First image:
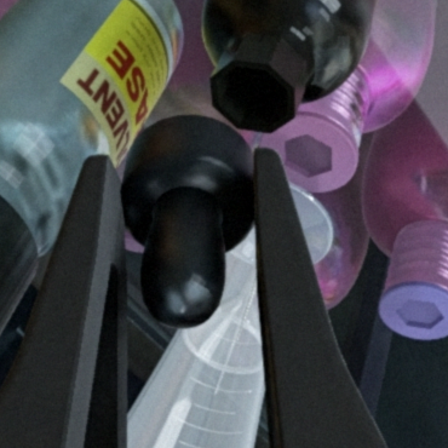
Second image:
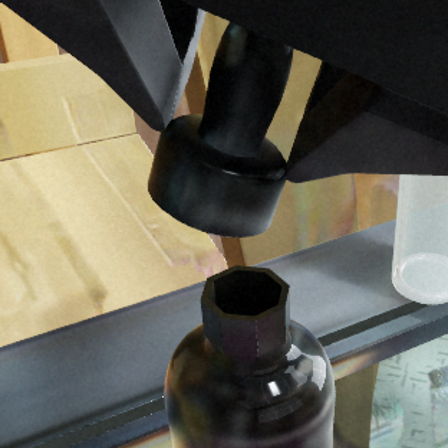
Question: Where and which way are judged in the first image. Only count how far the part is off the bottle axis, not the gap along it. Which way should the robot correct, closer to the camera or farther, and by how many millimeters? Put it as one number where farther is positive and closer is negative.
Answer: -2.9 mm
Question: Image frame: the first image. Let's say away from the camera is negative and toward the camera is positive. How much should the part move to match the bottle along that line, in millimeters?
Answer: +2.9 mm
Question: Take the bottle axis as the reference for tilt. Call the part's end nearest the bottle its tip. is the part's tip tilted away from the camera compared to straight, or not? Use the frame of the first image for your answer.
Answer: yes
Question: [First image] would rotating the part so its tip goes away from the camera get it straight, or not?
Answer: no
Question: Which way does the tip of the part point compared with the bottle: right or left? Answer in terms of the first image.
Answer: Left
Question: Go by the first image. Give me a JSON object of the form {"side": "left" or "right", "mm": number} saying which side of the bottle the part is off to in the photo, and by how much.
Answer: {"side": "left", "mm": 4.5}
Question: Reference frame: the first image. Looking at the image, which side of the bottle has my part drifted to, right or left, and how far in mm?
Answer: Left, 4.5 mm
